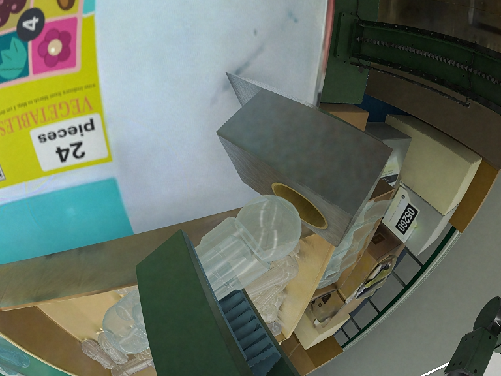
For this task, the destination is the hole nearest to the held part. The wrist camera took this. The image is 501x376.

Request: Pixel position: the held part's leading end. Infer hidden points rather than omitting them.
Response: [294, 207]

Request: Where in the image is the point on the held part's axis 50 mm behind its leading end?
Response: [186, 288]

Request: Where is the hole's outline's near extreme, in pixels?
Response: [305, 198]

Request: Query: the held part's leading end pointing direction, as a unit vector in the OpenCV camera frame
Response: [0.79, -0.62, 0.02]

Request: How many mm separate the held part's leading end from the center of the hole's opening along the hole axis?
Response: 2.2 mm

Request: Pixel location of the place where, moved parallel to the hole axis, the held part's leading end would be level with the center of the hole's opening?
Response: [297, 202]

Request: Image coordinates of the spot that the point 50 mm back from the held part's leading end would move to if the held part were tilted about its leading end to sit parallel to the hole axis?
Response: [200, 315]

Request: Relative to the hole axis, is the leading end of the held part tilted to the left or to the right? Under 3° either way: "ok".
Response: Right

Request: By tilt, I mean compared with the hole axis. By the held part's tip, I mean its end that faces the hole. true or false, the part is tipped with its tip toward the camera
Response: true

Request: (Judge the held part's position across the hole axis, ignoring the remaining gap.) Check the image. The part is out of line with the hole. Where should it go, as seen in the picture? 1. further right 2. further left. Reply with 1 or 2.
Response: 1

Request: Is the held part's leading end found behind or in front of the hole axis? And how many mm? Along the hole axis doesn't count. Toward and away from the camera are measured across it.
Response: In front, 3.4 mm

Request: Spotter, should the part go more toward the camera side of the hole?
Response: No
